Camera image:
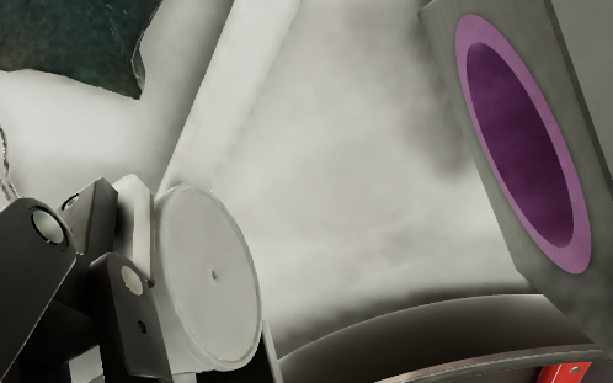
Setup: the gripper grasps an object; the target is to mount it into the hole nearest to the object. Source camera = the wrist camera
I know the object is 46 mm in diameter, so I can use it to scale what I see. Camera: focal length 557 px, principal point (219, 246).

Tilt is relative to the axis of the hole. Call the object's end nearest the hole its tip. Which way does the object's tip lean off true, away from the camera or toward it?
Toward
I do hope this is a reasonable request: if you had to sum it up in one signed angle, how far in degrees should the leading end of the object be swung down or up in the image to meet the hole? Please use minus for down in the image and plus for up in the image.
+5°
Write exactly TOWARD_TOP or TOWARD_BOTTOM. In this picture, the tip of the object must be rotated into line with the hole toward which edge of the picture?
TOWARD_TOP
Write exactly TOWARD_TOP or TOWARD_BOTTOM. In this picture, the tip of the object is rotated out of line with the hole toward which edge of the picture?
TOWARD_BOTTOM
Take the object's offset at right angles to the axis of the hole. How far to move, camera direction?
5 mm away from the camera.
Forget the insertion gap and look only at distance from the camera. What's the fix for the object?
Move it away from the camera.
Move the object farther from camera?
Yes
